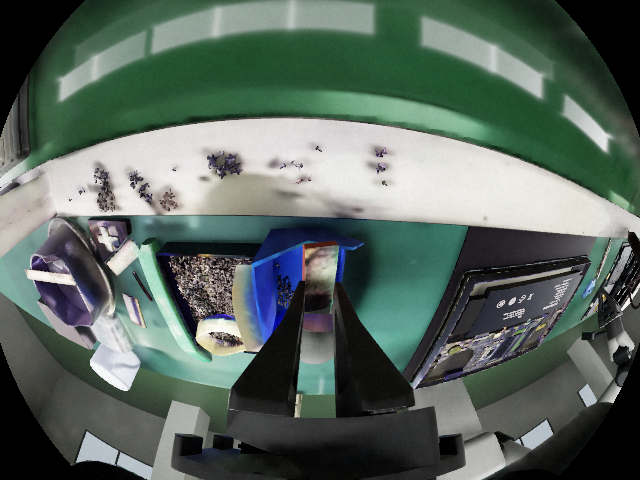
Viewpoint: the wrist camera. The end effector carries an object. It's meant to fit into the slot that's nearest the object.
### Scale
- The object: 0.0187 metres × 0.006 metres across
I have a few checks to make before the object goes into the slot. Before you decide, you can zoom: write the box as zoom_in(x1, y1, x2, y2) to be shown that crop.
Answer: zoom_in(260, 210, 370, 320)
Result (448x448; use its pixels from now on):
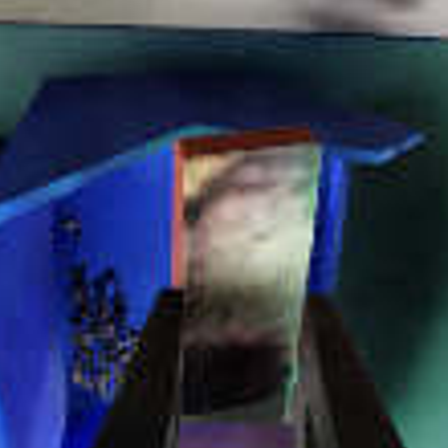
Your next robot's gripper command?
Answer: Roll the object 15° clockwise, as seen from its tail end. Then guide it straight in.
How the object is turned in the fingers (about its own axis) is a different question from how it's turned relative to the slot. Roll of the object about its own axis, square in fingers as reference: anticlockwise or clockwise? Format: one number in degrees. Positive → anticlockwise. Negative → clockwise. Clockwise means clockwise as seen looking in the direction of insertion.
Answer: 17
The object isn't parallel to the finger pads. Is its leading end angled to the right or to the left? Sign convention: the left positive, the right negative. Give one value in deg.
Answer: -1
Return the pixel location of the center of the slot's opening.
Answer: (231, 407)
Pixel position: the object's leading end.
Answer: (232, 396)
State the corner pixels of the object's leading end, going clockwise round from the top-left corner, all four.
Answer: (170, 393), (281, 373), (294, 398), (179, 420)
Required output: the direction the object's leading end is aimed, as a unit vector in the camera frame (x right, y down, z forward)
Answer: [-0.05, 0.87, 0.49]
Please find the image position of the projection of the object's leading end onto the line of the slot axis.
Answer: (232, 397)
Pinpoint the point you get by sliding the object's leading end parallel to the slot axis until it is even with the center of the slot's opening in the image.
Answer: (231, 405)
